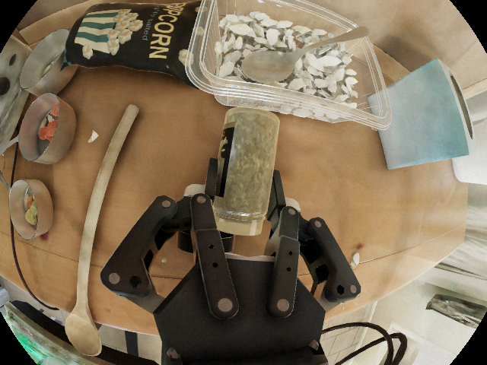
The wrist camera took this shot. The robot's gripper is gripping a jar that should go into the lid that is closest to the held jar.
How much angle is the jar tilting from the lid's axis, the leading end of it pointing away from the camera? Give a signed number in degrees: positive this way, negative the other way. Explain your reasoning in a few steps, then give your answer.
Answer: If it were straight, the jar would be seen about 81° from end-on
It's seen about 77° from end-on
Its tail end leans 81 - 77 = 4° closer to the camera, so its leading end points farther from the camera
Final answer: 4

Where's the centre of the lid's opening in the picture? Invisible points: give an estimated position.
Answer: (206, 231)

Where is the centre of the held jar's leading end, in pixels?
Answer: (236, 228)

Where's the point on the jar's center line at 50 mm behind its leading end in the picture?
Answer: (246, 161)

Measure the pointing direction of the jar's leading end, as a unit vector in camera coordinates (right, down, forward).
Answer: [-0.15, 0.99, -0.02]

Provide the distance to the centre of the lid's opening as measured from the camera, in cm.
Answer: 14.8 cm

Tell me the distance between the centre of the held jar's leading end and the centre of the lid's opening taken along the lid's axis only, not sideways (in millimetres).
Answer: 5.9 mm

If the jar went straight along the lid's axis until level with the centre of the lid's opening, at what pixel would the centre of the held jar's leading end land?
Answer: (235, 235)
